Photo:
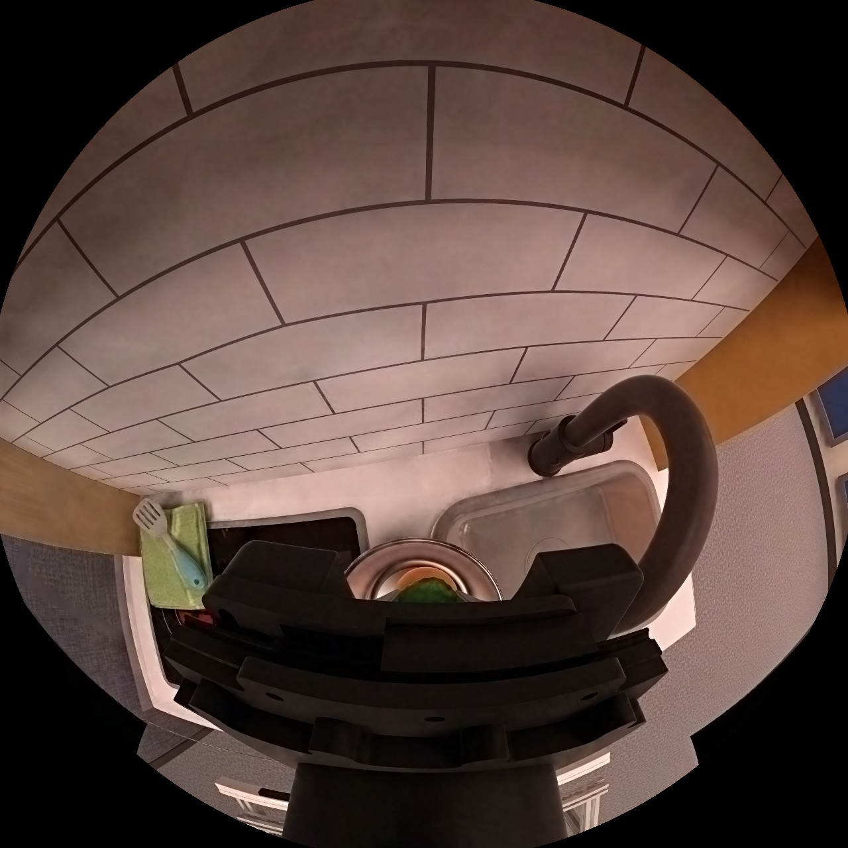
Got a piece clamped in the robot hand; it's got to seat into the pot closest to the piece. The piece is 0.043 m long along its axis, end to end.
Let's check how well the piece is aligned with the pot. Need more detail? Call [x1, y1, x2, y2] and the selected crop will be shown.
[240, 410, 600, 770]
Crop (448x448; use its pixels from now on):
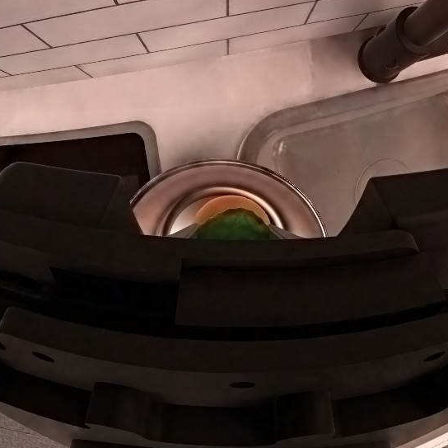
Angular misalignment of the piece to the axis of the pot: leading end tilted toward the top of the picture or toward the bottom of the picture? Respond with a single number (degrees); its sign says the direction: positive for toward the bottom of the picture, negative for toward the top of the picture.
1
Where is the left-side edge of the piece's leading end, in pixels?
[193, 230]
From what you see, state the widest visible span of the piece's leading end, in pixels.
76 px
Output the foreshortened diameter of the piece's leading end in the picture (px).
70 px
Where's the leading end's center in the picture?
[231, 230]
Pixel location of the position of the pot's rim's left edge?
[116, 256]
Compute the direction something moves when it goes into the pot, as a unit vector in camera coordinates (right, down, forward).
[-0.01, 0.38, 0.93]
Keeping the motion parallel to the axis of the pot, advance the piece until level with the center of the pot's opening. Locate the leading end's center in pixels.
[230, 224]
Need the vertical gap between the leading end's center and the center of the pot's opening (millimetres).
18.7 mm
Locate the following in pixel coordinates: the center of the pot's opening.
[220, 263]
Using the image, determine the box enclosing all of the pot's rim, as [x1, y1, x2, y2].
[116, 163, 324, 349]
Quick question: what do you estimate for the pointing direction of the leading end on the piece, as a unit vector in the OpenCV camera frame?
[0.01, 0.39, 0.92]
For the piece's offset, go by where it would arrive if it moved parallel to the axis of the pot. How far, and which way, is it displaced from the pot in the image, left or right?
5.4 mm right
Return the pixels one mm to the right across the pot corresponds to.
1.9
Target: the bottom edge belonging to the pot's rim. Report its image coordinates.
[220, 351]
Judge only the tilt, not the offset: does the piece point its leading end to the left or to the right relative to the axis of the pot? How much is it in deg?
right, 1°
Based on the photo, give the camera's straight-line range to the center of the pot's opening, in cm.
21.5 cm
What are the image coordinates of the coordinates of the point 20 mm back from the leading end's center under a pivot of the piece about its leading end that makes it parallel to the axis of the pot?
[232, 238]
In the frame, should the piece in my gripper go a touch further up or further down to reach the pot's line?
down
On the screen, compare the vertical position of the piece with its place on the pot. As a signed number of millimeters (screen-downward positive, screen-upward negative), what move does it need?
+22.2 mm
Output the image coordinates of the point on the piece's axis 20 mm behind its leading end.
[231, 237]
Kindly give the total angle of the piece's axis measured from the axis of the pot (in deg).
2°
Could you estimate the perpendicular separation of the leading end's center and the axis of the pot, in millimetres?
22.9 mm
